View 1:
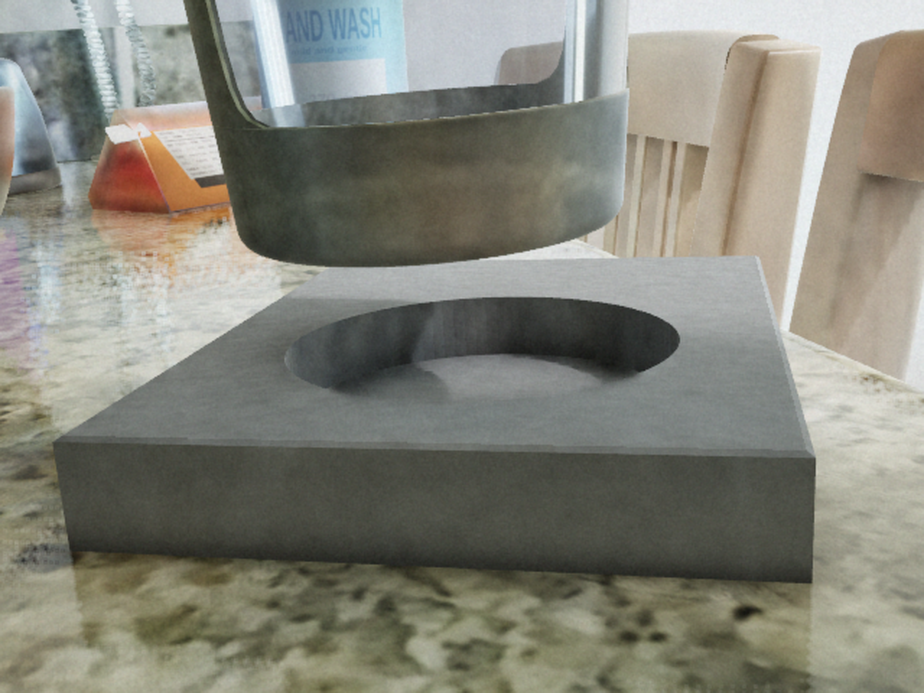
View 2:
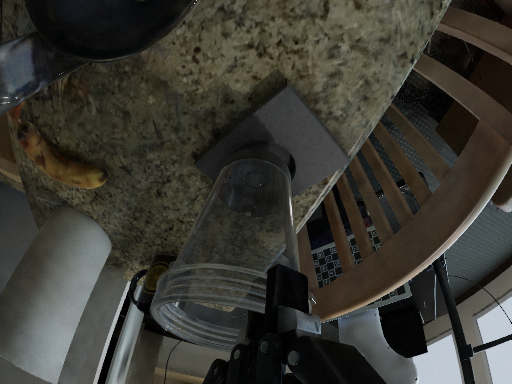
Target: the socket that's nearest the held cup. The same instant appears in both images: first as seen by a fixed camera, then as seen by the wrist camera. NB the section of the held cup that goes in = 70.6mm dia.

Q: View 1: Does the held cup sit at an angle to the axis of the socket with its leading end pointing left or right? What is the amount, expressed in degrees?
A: right, 1 degree

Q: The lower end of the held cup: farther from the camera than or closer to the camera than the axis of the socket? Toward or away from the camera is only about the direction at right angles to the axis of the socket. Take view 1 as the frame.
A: farther

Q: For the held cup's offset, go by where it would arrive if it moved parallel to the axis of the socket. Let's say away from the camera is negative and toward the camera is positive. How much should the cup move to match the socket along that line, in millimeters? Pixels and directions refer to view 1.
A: +2.2 mm

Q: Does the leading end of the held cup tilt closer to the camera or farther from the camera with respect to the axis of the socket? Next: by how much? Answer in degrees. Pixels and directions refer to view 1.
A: farther, 1 degree

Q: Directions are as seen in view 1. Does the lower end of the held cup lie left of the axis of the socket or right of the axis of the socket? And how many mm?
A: left, 7.8 mm

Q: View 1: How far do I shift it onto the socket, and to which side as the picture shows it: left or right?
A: 7.8 mm to the right
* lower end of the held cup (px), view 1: x=432, y=228
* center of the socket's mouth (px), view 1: x=481, y=340
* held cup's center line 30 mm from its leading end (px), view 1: x=416, y=57
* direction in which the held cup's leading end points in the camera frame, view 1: [0.08, 0.95, 0.29]
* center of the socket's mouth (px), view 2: x=262, y=169
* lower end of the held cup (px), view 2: x=256, y=176
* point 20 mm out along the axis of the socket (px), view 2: x=261, y=180
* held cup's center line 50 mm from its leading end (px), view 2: x=249, y=211
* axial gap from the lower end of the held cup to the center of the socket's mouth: 21.0 mm
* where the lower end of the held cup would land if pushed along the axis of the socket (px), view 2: x=257, y=164
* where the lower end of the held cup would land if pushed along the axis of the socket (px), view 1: x=439, y=339
